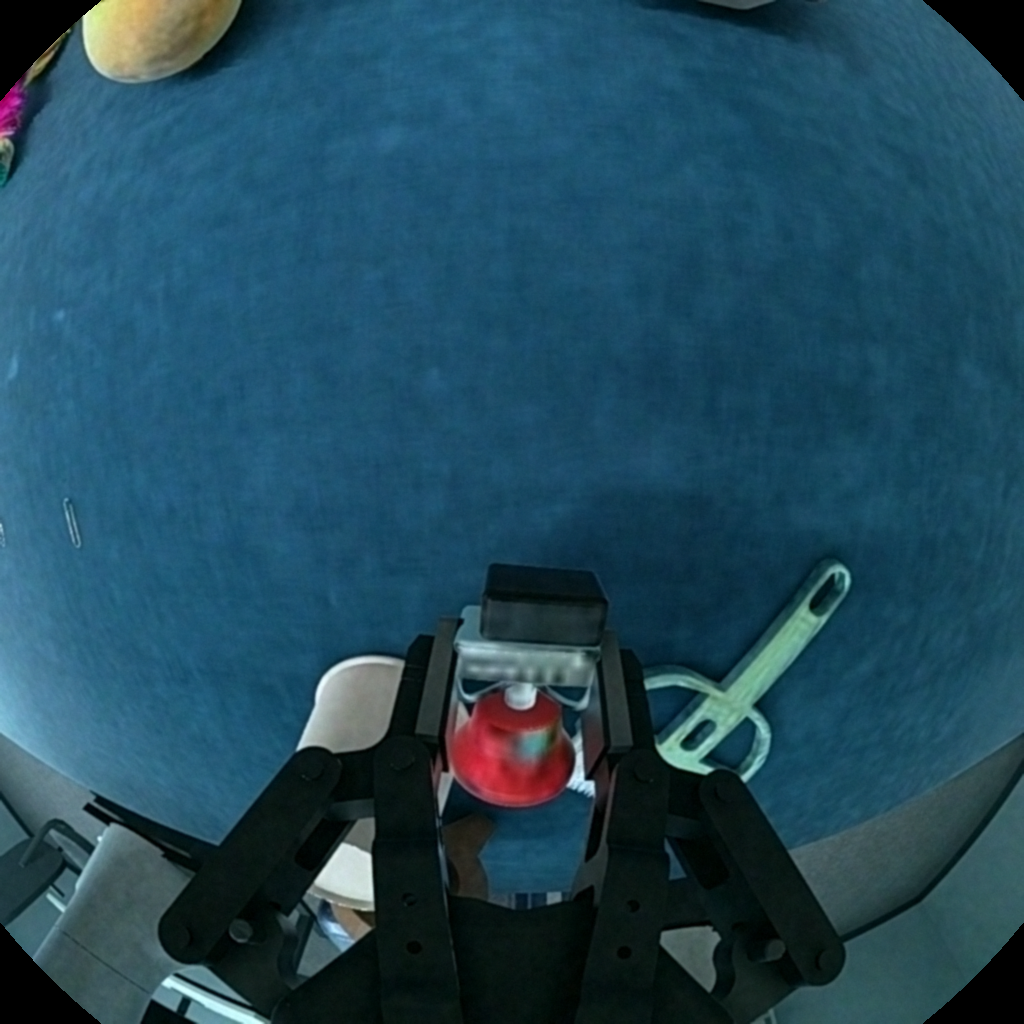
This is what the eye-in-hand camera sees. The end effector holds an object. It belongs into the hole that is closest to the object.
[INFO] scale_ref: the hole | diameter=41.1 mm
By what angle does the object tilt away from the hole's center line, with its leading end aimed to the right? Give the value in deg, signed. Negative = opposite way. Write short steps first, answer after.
Leading end at (511, 763)
50 mm back along its center line: (527, 629)
If it were straight, that would be at (581, 642)
The difference has a component of 53.3 px to the left
At about 3.75 px/mm, that's 53.3 / 3.75 = 14.2 mm
Its rear end leans asin(14.2 / 50) = 16° that way, so its leading end points to the right
Answer: 16
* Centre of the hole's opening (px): (415, 876)
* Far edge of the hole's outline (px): (435, 847)
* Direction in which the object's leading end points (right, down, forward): [-0.09, 0.97, 0.23]
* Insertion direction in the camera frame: [-0.37, 0.90, 0.25]
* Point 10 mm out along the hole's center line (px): (420, 867)
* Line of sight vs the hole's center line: 29°
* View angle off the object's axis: 45°
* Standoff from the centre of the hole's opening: 94.0 mm
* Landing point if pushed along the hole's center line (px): (433, 881)
